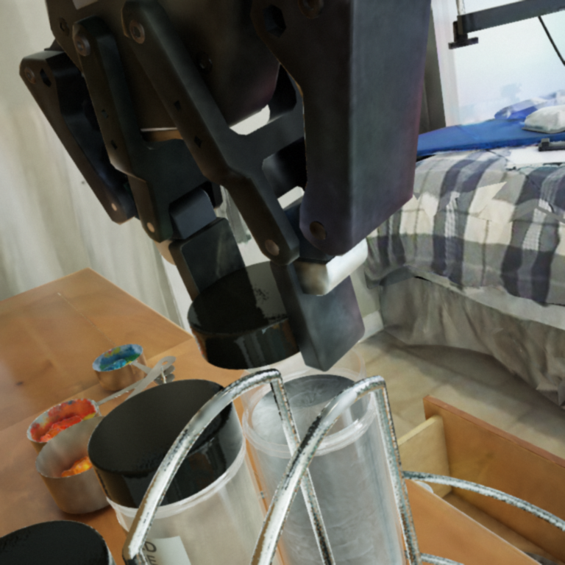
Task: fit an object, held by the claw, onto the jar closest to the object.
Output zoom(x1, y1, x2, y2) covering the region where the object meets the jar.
zoom(160, 230, 480, 550)
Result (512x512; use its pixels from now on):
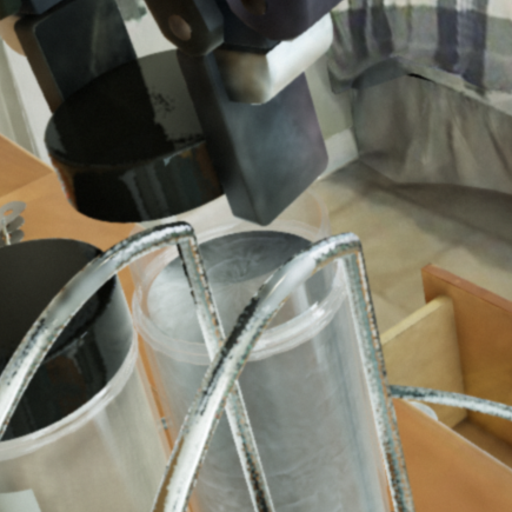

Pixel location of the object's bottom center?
(168,153)

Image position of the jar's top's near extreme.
(242,285)

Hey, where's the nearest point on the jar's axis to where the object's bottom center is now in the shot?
(211,171)

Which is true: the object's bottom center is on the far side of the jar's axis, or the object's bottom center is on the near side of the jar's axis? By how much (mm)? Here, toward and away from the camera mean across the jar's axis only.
12.0 mm to the far side

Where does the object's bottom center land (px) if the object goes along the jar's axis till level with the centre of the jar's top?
(182,207)

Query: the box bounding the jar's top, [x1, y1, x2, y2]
[124, 174, 326, 290]

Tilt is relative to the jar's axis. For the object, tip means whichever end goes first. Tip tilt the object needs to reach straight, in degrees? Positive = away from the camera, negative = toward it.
-5°

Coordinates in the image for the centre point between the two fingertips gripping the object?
(195,174)

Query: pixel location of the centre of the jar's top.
(225,227)

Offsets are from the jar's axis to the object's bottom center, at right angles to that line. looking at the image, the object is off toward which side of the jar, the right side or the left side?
the left side

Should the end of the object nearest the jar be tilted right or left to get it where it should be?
left

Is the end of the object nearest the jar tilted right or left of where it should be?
right

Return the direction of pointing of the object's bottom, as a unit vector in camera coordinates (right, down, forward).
[0.28, 0.85, 0.45]

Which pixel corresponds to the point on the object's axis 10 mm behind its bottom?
(153,111)
